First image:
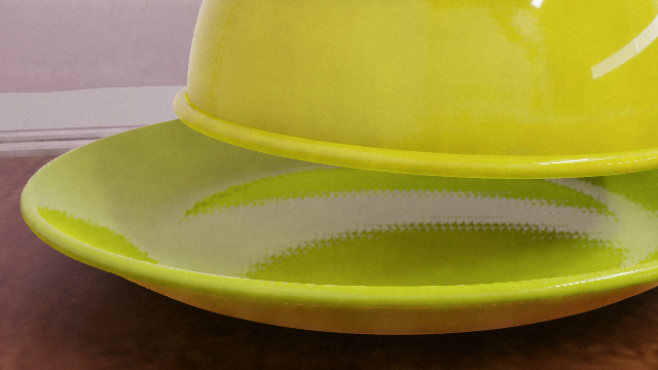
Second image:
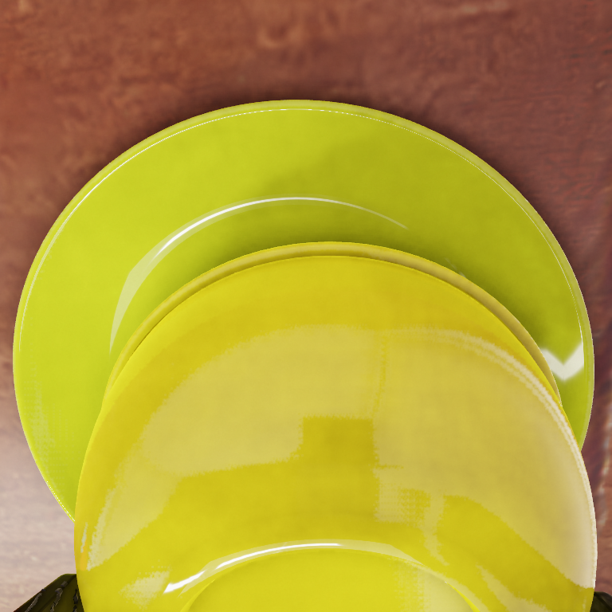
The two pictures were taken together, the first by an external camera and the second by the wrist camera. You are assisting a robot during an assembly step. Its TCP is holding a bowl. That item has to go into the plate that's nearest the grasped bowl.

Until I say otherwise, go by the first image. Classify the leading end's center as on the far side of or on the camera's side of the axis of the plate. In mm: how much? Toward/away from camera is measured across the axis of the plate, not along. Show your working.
The first image: leading end at [434, 115], plate at [393, 158]
The second image: leading end at [327, 463], plate at [295, 414]
Let g be the gap along the axis, d the offset away from the first image's camera, and s the offset to the right in the first image
s ≈ 9.0 mm
In the first image it looks 9.6 mm out along the axis: 0.97 g + 0.23 d - 0.01 s = 9.6
In the second image it looks 9.7 mm across the axis (right is positive): 1.0 d + 0.05 s = 9.7
Solving: g = 7.8 mm, d = 9.2 mm
Final answer: far side, 9.2 mm

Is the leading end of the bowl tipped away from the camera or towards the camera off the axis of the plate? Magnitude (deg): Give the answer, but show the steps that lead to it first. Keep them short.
If it were straight, the bowl would be seen about 79° from end-on
It's seen about 80° from end-on
Its rear end leans 80 - 79 = 1° away from the camera, so its leading end points towards the camera
Final answer: towards, 1°

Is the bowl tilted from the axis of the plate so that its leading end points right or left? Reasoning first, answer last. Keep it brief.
Leading end at [434, 115]
20 mm back along its center line: [440, 25]
If it were straight, that would be at [434, 25]
The difference has a component of 6.0 px right
At about 4.59 px/mm, that's 6.0 / 4.59 = 1.3 mm
Its rear end leans asin(1.3 / 20) = 4° that way, so its leading end points left
Final answer: left
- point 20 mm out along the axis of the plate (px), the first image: [393, 67]
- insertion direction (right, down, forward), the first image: [0.03, 0.97, 0.26]
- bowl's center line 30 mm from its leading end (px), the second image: [329, 568]
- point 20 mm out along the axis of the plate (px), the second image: [290, 459]
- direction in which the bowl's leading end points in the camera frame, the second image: [0.04, -0.33, 0.94]
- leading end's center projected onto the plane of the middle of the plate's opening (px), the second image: [327, 446]
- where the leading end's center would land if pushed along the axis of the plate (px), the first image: [434, 148]

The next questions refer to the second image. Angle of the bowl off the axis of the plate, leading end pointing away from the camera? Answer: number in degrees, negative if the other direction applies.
-4

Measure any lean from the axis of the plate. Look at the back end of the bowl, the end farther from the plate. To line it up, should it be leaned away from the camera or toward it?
Toward it
